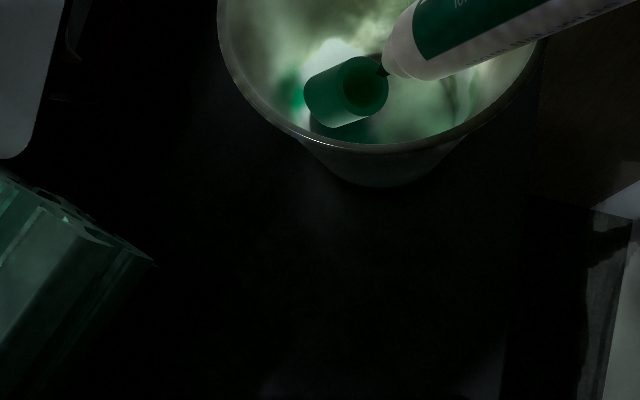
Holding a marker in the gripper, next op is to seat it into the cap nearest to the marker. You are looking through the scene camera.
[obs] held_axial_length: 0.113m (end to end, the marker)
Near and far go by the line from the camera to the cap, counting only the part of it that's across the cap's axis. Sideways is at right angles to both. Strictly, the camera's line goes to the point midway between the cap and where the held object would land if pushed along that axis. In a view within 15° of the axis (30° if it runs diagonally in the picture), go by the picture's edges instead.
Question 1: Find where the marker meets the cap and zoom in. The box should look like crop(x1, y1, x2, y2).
crop(310, 0, 480, 170)
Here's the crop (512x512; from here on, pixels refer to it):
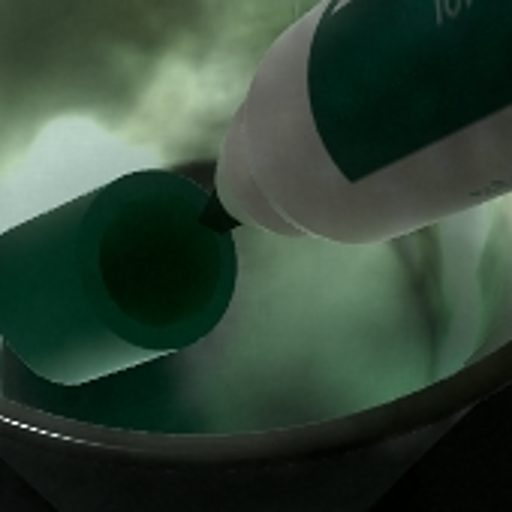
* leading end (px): (216, 208)
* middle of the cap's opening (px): (160, 259)
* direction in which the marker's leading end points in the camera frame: [-0.31, -0.01, 0.95]
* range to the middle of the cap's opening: 14.1 cm
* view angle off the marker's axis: 29 deg
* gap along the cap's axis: 8.7 mm
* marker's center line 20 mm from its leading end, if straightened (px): (352, 155)
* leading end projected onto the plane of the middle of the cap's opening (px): (168, 227)
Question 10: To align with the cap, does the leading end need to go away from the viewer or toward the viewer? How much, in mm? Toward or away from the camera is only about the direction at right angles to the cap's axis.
toward, 1.9 mm
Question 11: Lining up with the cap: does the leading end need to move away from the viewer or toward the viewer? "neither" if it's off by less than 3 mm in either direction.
neither
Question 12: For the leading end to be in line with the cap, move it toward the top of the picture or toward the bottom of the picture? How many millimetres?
down, 2.4 mm
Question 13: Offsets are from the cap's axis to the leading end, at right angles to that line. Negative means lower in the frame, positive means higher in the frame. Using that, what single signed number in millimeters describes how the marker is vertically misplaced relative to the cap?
+2.4 mm
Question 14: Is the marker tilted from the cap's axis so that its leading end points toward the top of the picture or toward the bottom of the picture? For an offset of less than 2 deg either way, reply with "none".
down
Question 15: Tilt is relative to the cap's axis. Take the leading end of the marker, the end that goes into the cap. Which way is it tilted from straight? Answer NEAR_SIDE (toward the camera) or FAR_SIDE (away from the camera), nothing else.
FAR_SIDE
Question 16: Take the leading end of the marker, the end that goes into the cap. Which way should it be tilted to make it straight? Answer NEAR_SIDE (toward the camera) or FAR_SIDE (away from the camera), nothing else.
NEAR_SIDE
